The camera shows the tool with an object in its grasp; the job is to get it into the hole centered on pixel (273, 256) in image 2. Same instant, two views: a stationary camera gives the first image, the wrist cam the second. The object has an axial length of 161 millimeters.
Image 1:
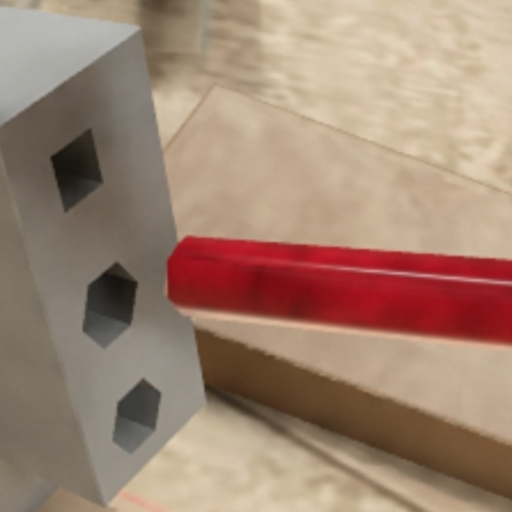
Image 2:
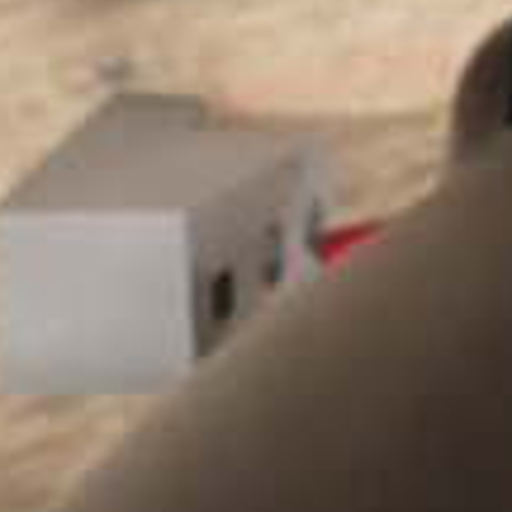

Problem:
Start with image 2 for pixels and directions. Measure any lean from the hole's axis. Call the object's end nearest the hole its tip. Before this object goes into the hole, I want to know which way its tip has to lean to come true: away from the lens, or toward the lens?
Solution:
Toward the lens
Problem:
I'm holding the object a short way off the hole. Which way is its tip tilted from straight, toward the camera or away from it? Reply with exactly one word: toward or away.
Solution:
away
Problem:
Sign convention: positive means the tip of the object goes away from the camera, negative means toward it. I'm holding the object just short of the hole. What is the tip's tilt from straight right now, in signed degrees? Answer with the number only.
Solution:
5
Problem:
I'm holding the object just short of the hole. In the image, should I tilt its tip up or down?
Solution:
Up
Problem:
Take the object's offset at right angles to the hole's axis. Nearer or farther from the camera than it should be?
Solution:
nearer
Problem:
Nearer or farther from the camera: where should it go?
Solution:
farther
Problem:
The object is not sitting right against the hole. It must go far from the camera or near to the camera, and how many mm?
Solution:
Far from the camera, by 7.6 mm.
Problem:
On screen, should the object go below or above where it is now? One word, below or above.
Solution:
above
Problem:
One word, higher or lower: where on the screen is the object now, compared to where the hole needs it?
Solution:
lower
